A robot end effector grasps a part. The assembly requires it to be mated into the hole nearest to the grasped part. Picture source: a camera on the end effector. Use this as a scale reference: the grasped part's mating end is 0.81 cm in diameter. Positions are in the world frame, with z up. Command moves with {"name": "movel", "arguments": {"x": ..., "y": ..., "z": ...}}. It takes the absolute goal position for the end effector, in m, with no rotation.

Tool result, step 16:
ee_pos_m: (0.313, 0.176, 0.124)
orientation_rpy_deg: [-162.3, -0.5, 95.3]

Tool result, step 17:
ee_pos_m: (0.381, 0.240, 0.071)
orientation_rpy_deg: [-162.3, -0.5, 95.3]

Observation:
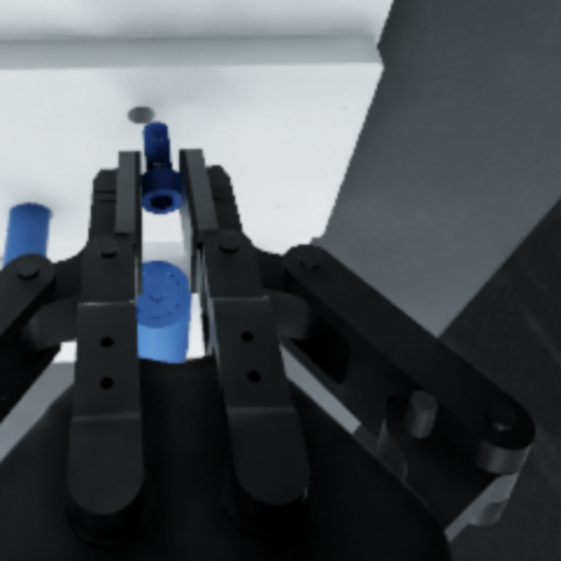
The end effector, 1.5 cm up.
{"name": "movel", "arguments": {"x": 0.381, "y": 0.240, "z": 0.086}}
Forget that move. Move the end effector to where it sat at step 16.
{"name": "movel", "arguments": {"x": 0.313, "y": 0.176, "z": 0.124}}
